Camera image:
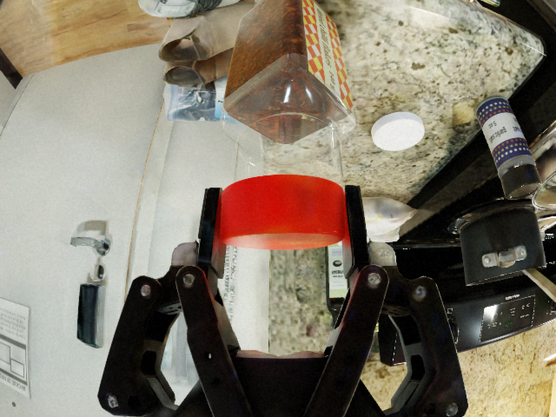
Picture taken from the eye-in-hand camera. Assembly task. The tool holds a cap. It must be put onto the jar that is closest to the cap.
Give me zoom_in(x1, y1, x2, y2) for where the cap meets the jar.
zoom_in(240, 90, 480, 330)
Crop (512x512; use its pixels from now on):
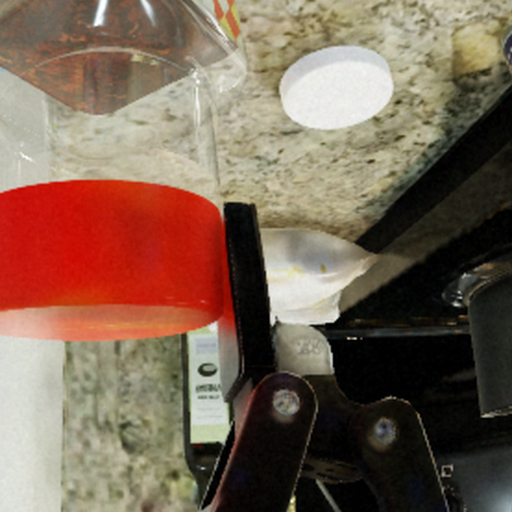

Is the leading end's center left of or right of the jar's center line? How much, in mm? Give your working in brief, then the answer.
Leading end at (91, 224), jar at (103, 205)
Gap along the axis ≈ 3.5 mm
Pushed straight on, it lands at (91, 210)
Its miss has a component of 12.7 px left
Scale that way ≈ 4.58 px/mm
Offset = 12.7 / 4.58 = 2.8 mm
Answer: Left, 2.8 mm

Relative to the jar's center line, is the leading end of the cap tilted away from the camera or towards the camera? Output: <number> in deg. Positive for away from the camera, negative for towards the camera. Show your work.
If it were straight, the cap would be seen about 66° from end-on
It's seen about 72° from end-on
Its rear end leans 72 - 66 = 6° away from the camera, so its leading end points towards the camera
Answer: -6

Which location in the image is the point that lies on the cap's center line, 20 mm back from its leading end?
(92, 316)

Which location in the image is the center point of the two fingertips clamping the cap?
(91, 213)

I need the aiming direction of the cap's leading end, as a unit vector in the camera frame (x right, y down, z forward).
[0.00, -0.97, 0.26]
